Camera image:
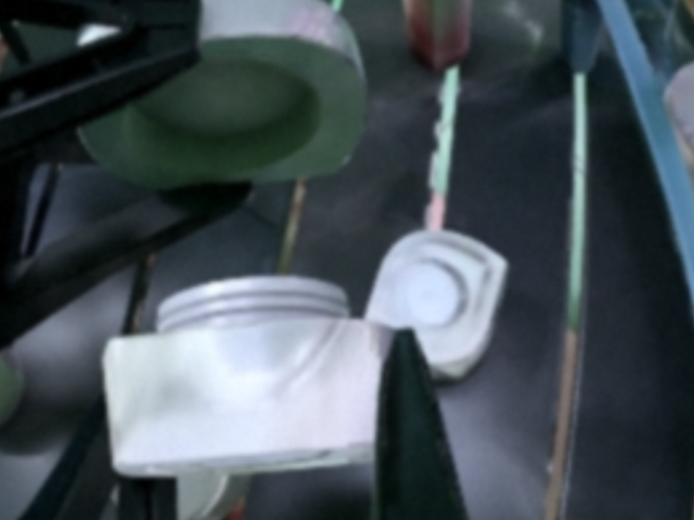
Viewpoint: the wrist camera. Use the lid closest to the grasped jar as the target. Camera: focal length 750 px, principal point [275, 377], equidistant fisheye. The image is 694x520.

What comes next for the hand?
Swing the grasped jar's back end 5 degrees nearer to the camera, pivoting on its leading end. Move the grasped jar 2.6 mm to the left and 14.1 mm nearer to the camera. Then guide it straight in.
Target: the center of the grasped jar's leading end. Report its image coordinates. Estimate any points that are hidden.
[252, 306]
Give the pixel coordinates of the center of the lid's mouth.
[223, 123]
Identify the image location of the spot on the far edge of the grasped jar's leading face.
[253, 330]
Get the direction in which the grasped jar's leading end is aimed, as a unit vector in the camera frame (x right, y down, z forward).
[-0.08, -0.98, 0.18]
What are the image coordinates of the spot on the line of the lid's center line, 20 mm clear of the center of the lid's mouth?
[230, 214]
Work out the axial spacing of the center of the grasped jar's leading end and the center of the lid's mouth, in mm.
32.6 mm
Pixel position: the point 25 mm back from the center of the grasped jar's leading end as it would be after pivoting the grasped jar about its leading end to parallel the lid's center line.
[263, 436]
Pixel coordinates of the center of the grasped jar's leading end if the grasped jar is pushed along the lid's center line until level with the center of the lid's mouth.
[239, 161]
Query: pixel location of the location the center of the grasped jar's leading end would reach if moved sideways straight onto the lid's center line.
[235, 278]
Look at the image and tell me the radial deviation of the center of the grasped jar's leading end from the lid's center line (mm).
14.3 mm
